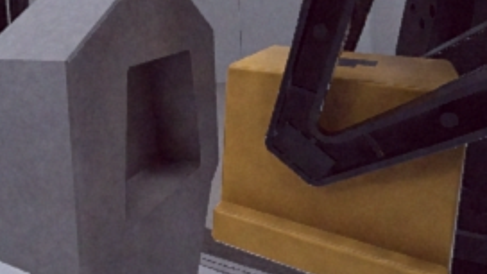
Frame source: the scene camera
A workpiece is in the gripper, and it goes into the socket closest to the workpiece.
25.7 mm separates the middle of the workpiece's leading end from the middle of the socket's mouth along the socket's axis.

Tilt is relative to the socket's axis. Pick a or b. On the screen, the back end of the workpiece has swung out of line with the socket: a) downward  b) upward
a
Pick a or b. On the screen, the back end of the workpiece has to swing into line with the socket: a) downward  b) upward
b
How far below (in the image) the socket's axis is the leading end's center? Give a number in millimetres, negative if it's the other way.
-2.3
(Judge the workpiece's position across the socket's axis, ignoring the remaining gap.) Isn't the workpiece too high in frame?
Yes
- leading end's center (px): (247, 127)
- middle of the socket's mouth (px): (166, 126)
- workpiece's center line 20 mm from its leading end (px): (324, 142)
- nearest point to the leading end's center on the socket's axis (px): (247, 135)
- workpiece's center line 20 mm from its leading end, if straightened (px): (324, 135)
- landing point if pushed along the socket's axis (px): (166, 119)
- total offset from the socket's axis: 2.4 mm
